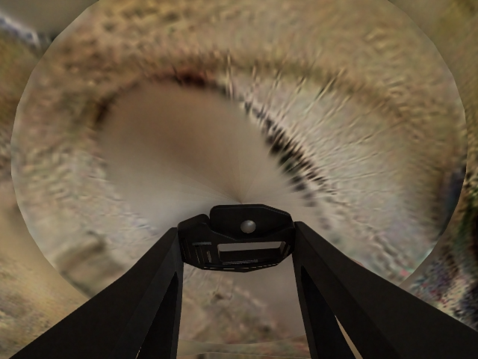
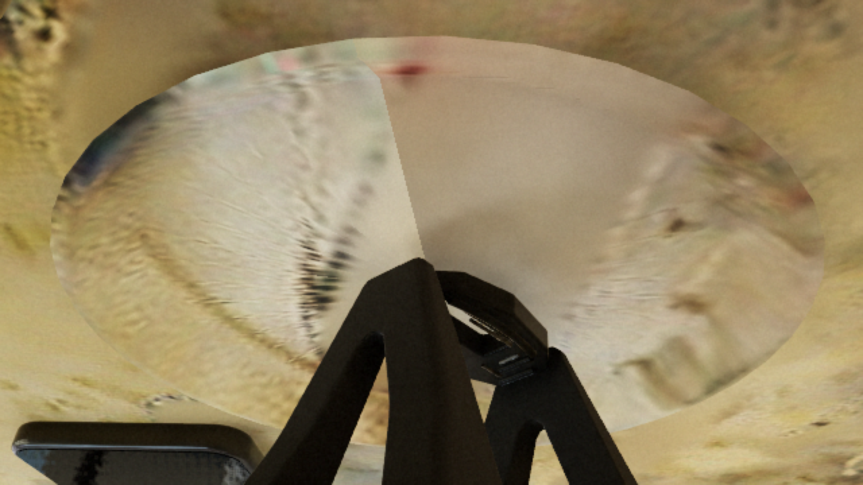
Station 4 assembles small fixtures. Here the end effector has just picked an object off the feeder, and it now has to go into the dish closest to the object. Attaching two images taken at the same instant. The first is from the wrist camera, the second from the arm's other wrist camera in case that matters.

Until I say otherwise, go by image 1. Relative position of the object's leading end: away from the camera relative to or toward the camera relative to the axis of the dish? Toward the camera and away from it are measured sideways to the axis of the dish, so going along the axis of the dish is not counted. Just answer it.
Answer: away

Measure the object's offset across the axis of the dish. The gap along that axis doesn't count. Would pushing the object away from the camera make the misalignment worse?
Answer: Yes

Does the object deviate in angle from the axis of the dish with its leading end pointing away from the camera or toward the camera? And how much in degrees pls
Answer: 0°

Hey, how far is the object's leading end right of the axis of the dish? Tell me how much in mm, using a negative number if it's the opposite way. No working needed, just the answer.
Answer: -1.4

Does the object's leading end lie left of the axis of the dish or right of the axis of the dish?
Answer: left
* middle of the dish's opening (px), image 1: x=239, y=216
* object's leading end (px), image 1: x=237, y=234
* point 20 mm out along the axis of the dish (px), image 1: x=243, y=260
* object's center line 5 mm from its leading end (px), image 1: x=237, y=245
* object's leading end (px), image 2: x=464, y=319
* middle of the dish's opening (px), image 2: x=435, y=319
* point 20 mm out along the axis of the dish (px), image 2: x=430, y=412
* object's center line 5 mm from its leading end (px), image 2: x=463, y=342
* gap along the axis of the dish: 1.7 mm
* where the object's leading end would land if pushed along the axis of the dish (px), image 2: x=464, y=312
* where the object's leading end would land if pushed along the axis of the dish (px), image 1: x=236, y=231
